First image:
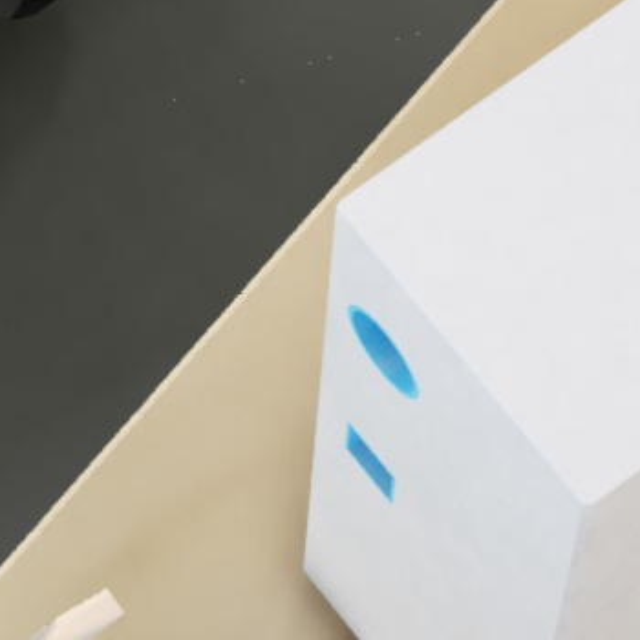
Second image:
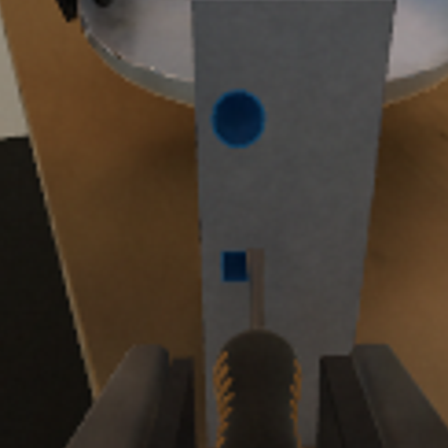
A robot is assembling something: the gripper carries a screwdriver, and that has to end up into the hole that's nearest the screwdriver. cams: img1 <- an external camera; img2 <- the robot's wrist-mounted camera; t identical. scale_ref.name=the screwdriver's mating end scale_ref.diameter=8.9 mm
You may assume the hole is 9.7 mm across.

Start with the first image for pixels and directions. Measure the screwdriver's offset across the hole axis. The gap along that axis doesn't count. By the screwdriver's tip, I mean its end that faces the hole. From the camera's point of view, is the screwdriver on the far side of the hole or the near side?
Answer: The far side

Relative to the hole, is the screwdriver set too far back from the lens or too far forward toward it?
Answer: Too far back from the lens, 7.1 mm.

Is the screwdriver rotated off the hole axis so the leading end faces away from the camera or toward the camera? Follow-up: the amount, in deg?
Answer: away, 7°

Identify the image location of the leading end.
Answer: x=115, y=602

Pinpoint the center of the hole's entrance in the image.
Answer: x=383, y=352

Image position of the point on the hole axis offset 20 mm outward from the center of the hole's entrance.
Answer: x=217, y=470

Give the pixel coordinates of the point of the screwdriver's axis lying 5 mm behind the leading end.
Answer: x=73, y=629

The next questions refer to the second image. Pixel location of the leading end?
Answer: x=255, y=250

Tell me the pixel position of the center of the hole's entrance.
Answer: x=238, y=119

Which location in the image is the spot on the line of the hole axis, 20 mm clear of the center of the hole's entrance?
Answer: x=240, y=168

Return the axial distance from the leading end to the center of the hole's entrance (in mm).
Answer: 34.1 mm

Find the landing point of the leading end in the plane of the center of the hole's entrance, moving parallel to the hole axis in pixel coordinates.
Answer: x=250, y=161

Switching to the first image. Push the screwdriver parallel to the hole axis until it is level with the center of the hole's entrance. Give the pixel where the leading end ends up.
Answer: x=395, y=401

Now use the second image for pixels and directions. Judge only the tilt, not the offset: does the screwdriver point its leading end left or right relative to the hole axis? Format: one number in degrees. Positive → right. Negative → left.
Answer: 1

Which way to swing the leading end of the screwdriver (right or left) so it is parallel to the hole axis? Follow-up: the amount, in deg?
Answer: left, 1°
